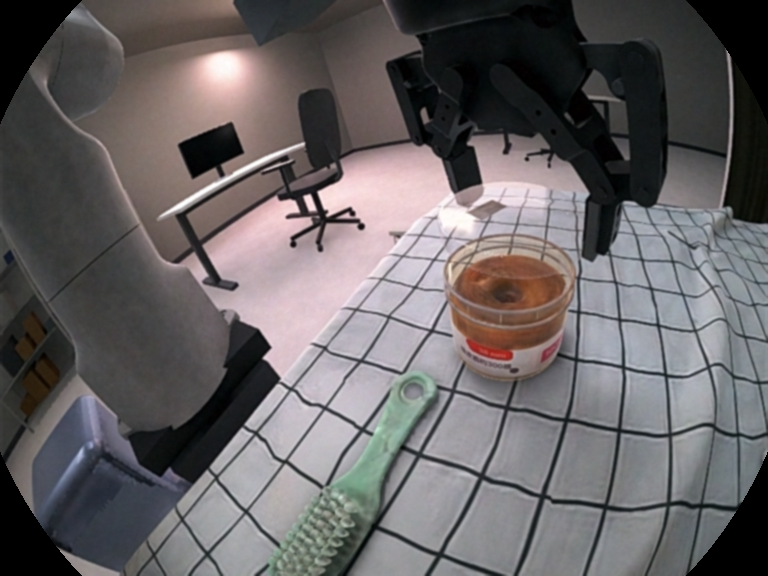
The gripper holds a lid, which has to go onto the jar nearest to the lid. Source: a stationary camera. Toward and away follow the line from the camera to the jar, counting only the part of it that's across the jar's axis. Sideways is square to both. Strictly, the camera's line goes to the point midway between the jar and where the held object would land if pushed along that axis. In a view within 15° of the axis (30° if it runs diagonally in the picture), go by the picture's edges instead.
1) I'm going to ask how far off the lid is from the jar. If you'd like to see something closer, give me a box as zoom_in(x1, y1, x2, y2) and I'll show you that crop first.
zoom_in(390, 120, 620, 350)
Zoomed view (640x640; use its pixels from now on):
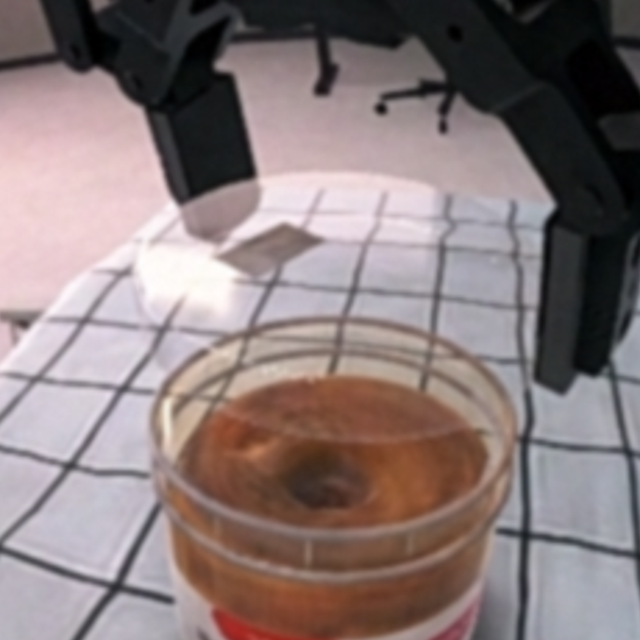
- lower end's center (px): [343, 303]
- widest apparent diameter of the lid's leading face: 407 px
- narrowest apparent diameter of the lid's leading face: 227 px
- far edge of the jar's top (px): [331, 313]
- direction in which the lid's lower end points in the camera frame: [0.23, 0.73, 0.65]
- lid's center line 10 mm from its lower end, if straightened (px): [341, 259]
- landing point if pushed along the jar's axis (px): [344, 397]
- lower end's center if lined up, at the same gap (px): [329, 309]
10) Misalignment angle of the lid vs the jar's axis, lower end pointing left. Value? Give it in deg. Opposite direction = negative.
+3
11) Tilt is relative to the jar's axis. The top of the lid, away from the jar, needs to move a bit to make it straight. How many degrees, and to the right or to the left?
3° to the left
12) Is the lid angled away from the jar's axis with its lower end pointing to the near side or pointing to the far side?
far side
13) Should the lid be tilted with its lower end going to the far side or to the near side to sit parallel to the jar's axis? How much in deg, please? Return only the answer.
near side, 5 degrees
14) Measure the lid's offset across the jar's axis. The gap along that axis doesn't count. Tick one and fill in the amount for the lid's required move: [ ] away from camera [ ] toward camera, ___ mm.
Toward camera, 2 mm
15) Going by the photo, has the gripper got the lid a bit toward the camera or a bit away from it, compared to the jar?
A bit away from the camera, 2 mm.
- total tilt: 5 degrees
